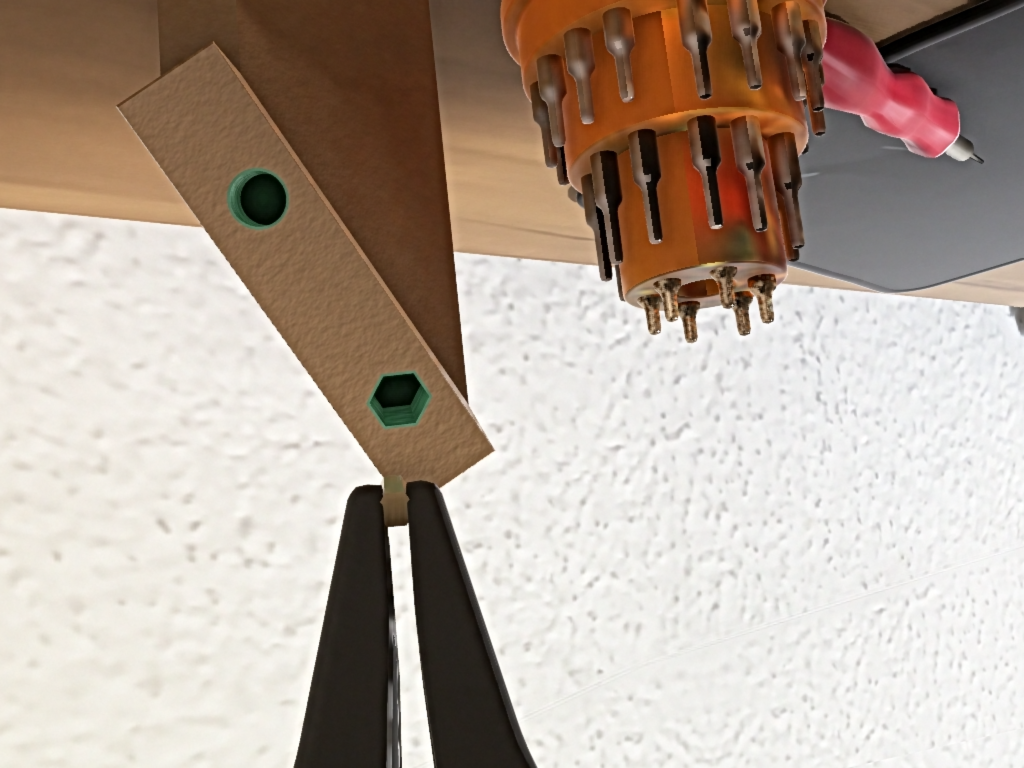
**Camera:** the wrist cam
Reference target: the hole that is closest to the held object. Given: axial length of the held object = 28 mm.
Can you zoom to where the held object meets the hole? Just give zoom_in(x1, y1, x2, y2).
zoom_in(250, 310, 530, 590)
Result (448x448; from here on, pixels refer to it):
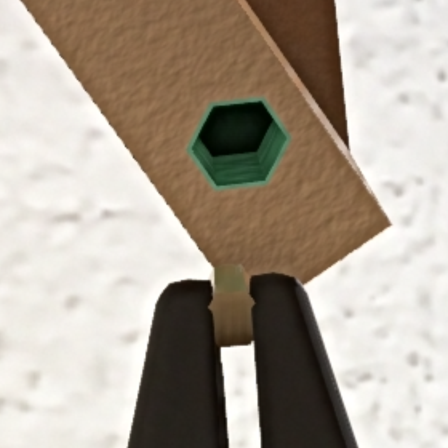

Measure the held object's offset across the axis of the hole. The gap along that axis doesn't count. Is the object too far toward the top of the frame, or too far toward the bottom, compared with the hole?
Too far toward the bottom

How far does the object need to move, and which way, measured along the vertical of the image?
9 mm toward the top

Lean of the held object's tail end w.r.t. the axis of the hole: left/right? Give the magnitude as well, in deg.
left, 1 deg

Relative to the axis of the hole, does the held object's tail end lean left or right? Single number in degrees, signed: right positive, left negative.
-1

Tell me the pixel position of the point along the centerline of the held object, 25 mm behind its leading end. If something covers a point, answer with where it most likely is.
[232, 313]

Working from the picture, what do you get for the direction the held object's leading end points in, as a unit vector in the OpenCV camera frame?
[-0.12, -0.02, 0.99]

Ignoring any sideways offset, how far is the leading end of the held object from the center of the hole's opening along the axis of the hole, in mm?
Hard to tell from nearly end-on: roughly 0 to 12 mm. A side view would settle it.

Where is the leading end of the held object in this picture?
[227, 273]

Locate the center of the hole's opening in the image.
[239, 143]

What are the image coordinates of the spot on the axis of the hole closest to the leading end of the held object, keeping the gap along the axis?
[242, 158]

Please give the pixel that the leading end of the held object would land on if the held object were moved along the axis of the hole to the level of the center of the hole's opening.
[224, 253]

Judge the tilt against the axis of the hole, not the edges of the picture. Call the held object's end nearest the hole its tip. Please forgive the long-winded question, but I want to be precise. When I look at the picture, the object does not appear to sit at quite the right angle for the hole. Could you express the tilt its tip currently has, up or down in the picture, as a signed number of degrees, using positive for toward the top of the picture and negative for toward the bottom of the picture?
-7°

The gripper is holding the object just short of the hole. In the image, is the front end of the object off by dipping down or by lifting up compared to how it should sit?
down
